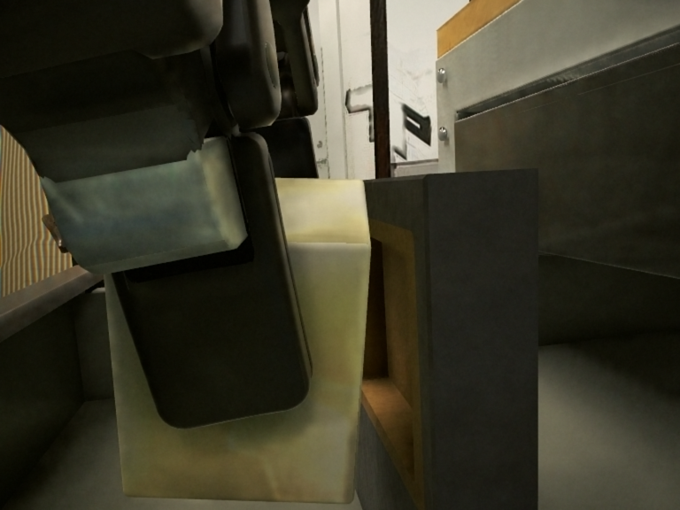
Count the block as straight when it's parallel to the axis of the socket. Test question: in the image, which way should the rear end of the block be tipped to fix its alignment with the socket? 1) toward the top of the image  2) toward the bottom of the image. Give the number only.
2
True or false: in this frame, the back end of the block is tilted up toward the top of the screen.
True
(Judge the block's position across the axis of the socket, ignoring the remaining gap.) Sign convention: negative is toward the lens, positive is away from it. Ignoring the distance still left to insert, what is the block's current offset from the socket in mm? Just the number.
-26
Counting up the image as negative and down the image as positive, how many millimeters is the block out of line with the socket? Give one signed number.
-4 mm
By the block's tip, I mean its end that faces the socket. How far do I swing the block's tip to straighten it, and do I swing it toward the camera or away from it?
9°, away from the camera
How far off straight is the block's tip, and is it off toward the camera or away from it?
9°, toward the camera
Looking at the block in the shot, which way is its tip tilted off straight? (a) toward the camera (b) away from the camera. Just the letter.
a
